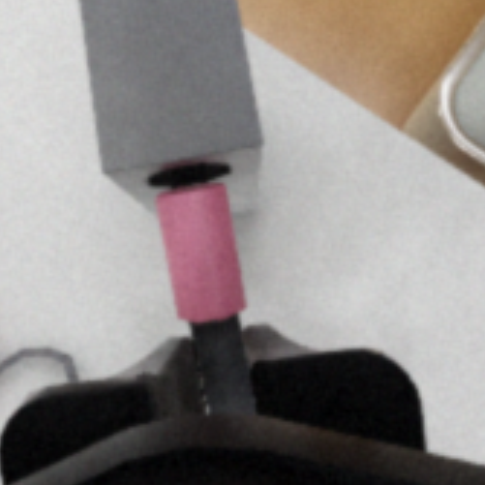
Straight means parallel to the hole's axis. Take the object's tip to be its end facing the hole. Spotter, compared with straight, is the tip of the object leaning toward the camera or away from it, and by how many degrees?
Toward the camera, 16°
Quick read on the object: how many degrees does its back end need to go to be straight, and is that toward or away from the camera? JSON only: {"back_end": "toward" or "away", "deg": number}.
{"back_end": "toward", "deg": 16}
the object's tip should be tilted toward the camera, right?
no
